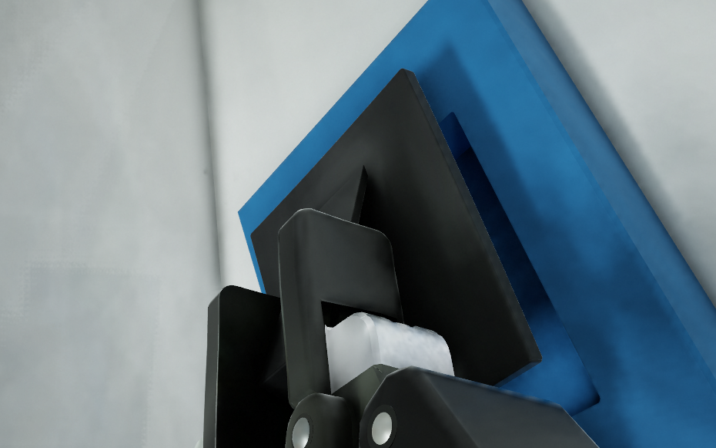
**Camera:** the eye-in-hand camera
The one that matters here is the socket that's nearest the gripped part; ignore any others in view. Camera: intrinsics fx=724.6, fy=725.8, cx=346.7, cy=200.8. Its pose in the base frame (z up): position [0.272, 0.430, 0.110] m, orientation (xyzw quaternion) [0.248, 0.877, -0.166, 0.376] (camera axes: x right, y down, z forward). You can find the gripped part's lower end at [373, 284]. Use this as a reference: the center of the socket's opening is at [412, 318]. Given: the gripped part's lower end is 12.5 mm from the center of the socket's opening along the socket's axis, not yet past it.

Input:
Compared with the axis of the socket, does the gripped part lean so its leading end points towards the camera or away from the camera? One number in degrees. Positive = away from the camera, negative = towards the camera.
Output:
-2.7
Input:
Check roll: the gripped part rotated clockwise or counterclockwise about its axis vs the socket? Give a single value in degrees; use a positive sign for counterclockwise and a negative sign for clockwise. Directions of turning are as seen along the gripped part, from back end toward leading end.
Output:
-0.1
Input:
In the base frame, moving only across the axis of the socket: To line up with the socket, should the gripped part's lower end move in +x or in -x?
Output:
+x
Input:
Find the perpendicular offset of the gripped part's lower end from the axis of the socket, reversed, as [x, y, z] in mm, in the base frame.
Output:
[3.5, 6.6, 0.0]
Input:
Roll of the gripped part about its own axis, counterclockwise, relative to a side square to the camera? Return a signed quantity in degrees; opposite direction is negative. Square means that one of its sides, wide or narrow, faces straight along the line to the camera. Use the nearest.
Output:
+33.0
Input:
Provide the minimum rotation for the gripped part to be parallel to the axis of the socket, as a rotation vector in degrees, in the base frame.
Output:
[-3, -1, 0]
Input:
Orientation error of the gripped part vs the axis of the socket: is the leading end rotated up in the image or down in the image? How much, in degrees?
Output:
down, 1.8°
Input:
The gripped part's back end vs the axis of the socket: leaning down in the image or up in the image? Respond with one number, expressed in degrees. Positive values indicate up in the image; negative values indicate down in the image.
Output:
+1.8
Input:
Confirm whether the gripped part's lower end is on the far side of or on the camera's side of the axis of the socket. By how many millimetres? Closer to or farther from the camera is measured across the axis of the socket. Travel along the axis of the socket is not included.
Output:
0 mm
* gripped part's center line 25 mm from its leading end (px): [278, 276]
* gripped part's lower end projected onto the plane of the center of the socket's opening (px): [412, 285]
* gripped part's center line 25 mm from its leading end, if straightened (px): [281, 280]
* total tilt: 3.2°
